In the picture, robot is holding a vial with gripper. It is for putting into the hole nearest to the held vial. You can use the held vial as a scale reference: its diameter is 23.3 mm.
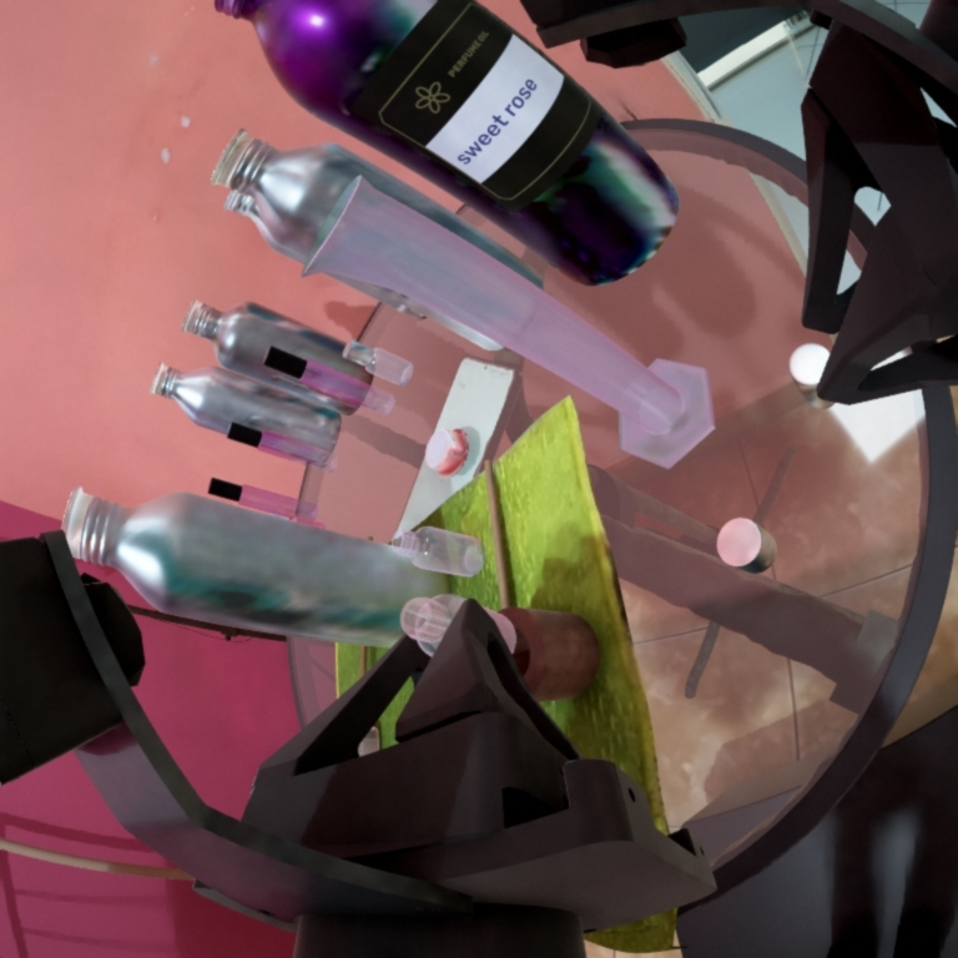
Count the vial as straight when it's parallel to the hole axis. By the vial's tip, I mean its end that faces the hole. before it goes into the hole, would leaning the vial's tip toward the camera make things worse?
no
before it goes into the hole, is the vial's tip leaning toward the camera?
no
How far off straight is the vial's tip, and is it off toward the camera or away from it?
19.9°, away from the camera
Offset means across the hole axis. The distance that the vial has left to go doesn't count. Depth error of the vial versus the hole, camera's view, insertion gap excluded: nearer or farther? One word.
farther
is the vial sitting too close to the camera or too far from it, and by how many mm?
too far from the camera, 2.7 mm
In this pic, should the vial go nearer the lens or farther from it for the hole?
Nearer
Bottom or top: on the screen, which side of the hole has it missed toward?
top
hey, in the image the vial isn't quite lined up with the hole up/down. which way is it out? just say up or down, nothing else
up
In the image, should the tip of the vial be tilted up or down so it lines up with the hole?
up
